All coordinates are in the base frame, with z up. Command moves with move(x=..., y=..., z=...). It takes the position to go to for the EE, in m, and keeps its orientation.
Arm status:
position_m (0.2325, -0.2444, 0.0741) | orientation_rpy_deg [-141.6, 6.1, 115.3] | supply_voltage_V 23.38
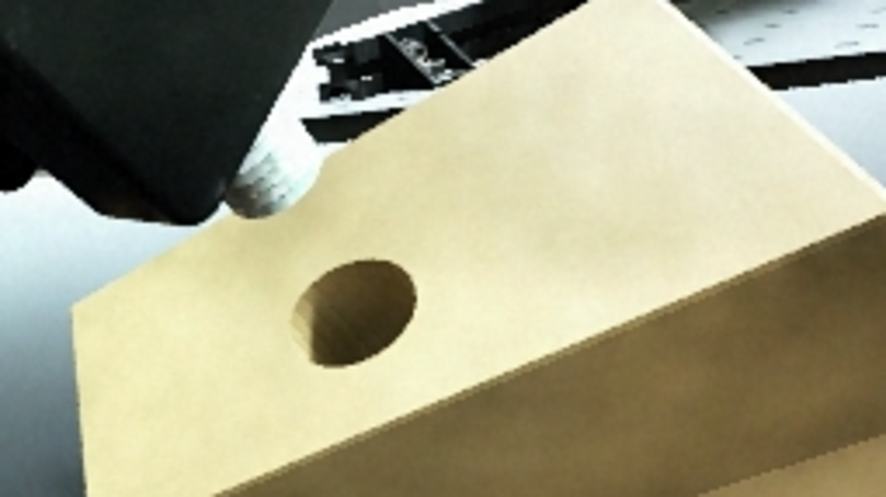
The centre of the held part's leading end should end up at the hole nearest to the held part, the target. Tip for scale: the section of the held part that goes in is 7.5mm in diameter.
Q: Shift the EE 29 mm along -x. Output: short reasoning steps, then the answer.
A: Now at (0.2325, -0.2444, 0.0741)
Move by (-0.0290, 0.0000, 0.0000)
x: 0.2325 - 0.0290 = 0.2035
y: -0.2444 + 0.0000 = -0.2444
z: 0.0741 + 0.0000 = 0.0741
=> move(x=0.2035, y=-0.2444, z=0.0741)
